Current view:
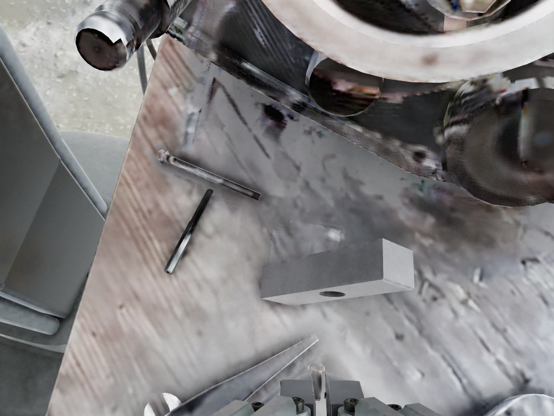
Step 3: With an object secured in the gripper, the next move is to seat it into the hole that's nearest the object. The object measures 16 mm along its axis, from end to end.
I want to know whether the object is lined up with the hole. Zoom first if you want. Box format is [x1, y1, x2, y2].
[240, 266, 390, 416]
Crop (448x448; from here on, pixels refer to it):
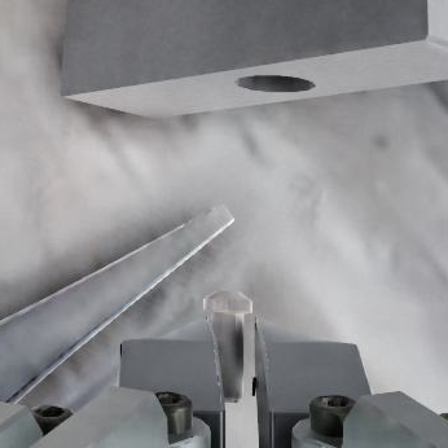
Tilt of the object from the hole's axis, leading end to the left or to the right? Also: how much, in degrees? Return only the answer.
1 degree left
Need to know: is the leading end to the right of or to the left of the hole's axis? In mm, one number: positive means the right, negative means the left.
-6.5
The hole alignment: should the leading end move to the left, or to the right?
right
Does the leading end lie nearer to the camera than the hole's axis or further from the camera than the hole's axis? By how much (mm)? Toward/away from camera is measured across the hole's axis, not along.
2.5 mm further
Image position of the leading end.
(227, 291)
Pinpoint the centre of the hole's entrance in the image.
(274, 84)
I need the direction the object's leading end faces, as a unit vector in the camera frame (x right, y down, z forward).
[0.04, -0.93, 0.36]
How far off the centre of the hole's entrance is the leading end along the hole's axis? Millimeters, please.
32.0 mm
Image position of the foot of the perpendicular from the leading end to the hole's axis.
(270, 292)
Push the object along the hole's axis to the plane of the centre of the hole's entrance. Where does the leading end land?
(234, 85)
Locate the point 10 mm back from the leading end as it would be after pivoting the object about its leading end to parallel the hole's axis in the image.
(225, 360)
